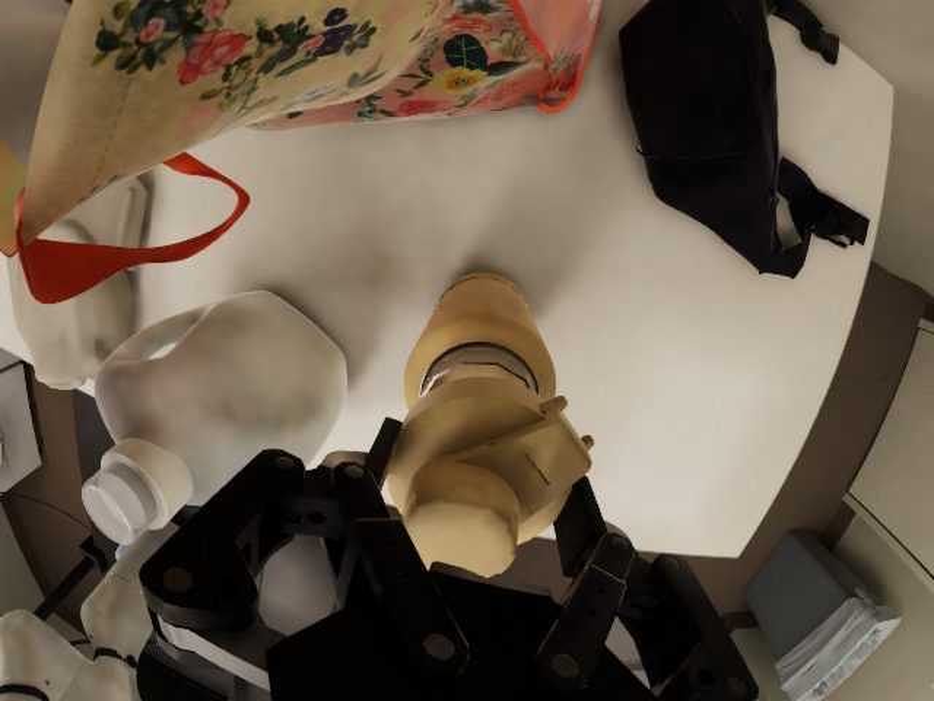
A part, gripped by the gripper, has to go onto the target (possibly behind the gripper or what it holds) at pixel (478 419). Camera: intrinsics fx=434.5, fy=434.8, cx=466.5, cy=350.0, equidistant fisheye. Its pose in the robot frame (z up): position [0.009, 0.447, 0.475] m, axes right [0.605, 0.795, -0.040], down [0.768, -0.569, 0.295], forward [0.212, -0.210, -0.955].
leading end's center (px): (481, 455)
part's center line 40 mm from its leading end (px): (476, 516)
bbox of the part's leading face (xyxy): [397, 375, 566, 521]
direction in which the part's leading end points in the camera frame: [0.06, -0.28, 0.96]
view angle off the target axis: 26°
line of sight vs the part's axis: 30°
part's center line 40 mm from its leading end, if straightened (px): (479, 517)

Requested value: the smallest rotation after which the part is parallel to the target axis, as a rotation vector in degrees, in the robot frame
[-1, 1, 0]

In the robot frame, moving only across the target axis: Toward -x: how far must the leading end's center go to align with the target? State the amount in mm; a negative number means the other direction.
-3.3

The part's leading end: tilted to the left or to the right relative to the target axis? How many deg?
right, 1°

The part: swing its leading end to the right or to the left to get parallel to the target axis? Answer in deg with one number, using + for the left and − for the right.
1

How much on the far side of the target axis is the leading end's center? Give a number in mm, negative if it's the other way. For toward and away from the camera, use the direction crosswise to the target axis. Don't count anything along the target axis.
-5.4

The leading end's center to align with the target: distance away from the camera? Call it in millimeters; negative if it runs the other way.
5.4

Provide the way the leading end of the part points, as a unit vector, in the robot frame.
[0.02, 0.01, -1.00]

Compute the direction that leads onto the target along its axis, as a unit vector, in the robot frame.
[0.00, 0.00, -1.00]
